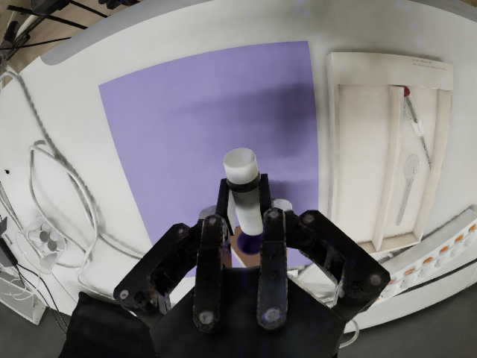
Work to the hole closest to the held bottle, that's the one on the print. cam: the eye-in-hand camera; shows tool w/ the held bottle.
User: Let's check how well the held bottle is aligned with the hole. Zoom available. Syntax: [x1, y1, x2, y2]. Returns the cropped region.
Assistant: [200, 150, 350, 300]
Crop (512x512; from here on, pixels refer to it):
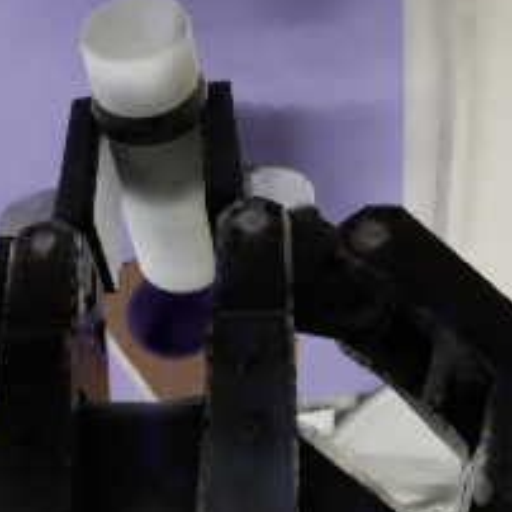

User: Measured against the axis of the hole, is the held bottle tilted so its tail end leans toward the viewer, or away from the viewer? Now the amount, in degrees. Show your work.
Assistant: If it were straight, the held bottle would be seen about 28° from end-on
It's seen about 34° from end-on
Its tail end leans 34 - 28 = 6° away from the viewer, so its leading end points toward the viewer
Answer: 6° away

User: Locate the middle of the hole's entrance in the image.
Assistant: (177, 311)

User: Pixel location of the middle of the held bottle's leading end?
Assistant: (185, 257)

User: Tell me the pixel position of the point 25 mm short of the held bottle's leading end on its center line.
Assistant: (172, 199)

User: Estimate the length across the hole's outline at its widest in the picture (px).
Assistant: 93

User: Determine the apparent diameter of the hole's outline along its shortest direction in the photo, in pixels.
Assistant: 84

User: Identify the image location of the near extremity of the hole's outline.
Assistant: (188, 353)

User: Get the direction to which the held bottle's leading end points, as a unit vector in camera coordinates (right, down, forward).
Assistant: [0.18, 0.70, 0.69]

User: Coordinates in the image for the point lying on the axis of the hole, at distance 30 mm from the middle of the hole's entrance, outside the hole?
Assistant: (163, 266)

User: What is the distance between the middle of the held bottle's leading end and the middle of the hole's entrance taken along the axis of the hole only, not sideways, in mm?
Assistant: 30.6

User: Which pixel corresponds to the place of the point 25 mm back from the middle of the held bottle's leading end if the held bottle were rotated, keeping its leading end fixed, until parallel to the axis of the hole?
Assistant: (173, 208)

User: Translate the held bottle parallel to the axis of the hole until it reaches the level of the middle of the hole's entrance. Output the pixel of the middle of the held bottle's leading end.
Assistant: (197, 304)
